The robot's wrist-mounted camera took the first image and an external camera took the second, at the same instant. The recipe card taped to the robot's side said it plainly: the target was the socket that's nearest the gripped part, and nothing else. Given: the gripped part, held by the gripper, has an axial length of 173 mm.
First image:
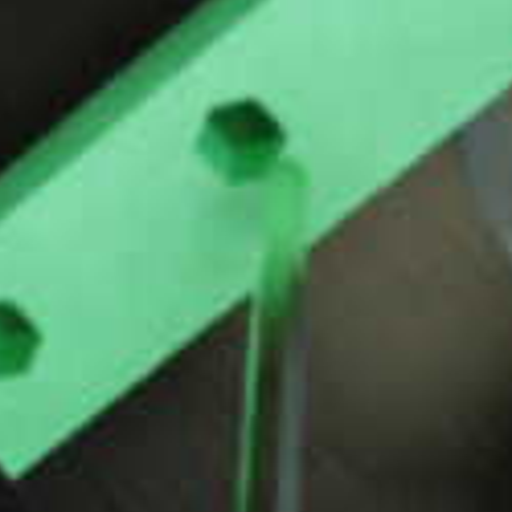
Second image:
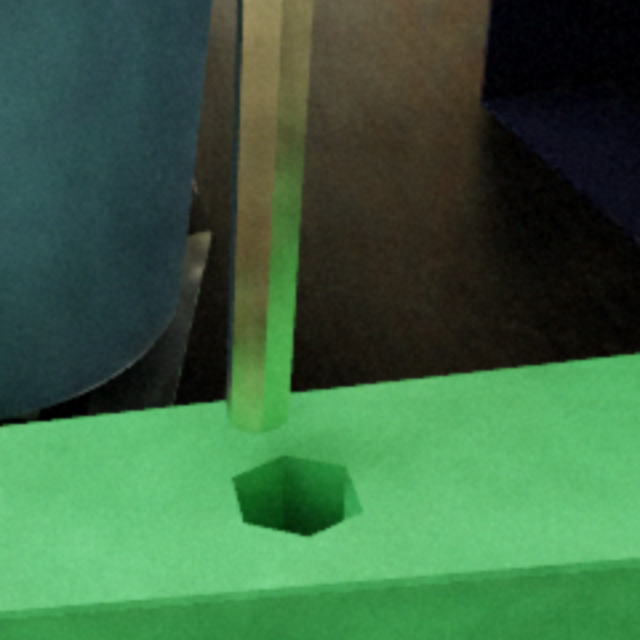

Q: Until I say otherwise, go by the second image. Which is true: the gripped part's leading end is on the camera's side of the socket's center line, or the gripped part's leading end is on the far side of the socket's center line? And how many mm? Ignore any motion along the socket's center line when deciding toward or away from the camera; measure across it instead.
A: far side, 4 mm

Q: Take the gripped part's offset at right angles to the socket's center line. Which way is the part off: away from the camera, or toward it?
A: away

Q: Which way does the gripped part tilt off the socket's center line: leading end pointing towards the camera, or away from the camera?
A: towards

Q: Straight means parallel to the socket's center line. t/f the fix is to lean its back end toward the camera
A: true

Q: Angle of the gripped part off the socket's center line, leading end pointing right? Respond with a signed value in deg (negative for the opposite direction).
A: -4

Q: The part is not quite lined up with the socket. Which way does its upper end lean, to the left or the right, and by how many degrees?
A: To the right, 4°

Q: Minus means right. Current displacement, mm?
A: 3 mm

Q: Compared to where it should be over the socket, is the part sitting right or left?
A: left

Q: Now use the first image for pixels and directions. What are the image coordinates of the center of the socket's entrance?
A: (241, 141)

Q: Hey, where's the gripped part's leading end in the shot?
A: (286, 173)

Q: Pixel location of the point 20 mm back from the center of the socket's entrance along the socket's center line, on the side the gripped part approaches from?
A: (231, 204)

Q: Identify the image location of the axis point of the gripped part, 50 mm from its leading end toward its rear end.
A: (251, 409)

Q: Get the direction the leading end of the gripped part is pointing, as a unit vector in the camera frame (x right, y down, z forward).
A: [0.09, -0.42, 0.90]

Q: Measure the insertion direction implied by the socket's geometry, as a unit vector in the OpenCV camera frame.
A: [0.06, -0.35, 0.93]

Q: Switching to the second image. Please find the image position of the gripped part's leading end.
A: (255, 423)

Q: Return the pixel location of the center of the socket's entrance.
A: (295, 494)

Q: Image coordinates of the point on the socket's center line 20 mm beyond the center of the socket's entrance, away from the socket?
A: (294, 238)

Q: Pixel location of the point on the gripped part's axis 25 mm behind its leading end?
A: (275, 77)

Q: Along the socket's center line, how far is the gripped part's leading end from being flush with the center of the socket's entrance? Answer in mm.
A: 3 mm

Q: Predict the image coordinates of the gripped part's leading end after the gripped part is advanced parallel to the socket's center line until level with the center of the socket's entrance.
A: (256, 457)

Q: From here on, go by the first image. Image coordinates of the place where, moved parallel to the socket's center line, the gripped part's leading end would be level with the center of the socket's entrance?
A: (286, 164)
